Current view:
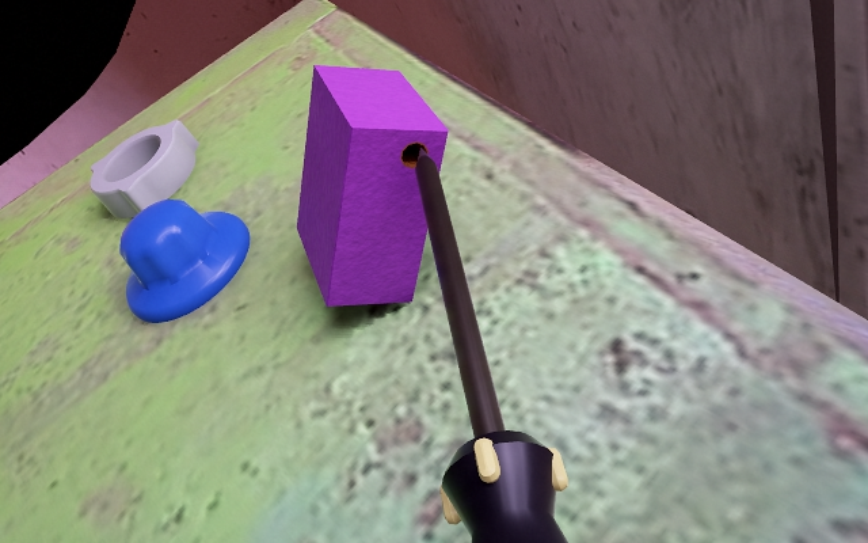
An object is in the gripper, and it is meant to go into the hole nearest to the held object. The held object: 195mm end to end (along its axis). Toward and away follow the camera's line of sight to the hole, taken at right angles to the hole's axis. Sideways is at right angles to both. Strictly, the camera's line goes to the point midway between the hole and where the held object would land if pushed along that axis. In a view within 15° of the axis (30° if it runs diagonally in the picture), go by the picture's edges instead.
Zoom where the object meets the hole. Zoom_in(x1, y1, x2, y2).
zoom_in(380, 80, 520, 220)
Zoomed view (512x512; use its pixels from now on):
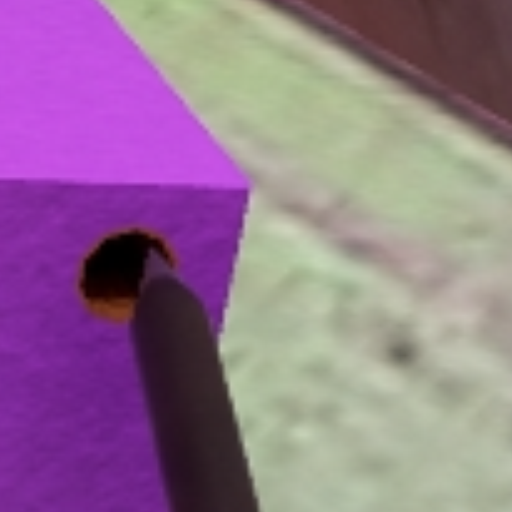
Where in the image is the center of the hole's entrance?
(127, 275)
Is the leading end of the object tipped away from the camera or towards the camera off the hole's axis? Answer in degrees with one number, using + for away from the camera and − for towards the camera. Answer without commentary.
-1
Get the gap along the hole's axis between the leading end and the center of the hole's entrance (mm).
4
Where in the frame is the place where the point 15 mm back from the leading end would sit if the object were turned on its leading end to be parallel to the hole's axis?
(219, 338)
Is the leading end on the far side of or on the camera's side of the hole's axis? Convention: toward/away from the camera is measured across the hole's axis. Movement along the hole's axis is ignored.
camera's side
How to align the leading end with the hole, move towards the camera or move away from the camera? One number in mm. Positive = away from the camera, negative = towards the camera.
3
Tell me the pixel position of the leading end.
(150, 244)
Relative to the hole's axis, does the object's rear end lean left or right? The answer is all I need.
left
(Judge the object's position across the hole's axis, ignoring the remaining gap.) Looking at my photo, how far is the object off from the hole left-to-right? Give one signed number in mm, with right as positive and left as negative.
+3 mm
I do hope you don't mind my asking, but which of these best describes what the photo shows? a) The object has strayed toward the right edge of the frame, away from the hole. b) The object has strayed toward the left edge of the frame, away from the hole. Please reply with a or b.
a
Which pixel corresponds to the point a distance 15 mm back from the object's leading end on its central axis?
(179, 367)
